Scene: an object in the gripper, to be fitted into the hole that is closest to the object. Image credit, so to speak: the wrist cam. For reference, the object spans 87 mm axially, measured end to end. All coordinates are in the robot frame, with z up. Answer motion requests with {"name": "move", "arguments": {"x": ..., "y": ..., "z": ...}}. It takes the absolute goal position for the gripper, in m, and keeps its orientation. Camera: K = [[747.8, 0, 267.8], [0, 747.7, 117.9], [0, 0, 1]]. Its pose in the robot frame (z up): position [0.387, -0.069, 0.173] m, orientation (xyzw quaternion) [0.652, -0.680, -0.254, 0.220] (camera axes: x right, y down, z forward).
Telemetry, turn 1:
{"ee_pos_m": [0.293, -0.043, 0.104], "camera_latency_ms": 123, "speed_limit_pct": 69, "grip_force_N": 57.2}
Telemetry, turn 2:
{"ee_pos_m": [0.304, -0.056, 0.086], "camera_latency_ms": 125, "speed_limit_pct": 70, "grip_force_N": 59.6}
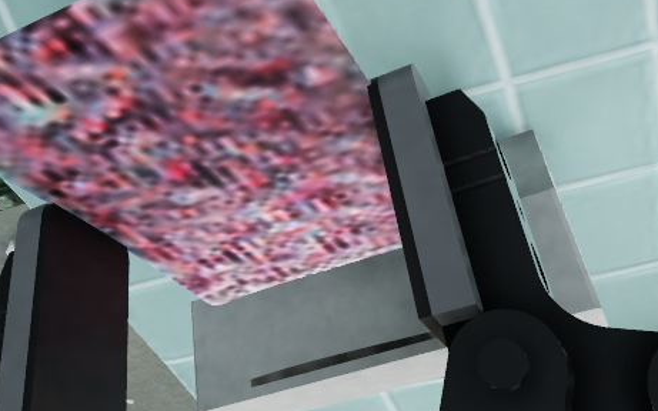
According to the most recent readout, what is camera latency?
125 ms
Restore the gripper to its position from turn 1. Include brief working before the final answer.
Now at [0.304, -0.056, 0.086]
Move by [-0.011, 0.013, 0.018]
x: 0.304 - 0.011 = 0.293
y: -0.056 + 0.013 = -0.043
z: 0.086 + 0.018 = 0.104
So: {"name": "move", "arguments": {"x": 0.293, "y": -0.043, "z": 0.104}}
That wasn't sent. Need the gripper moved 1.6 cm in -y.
{"name": "move", "arguments": {"x": 0.304, "y": -0.072, "z": 0.086}}
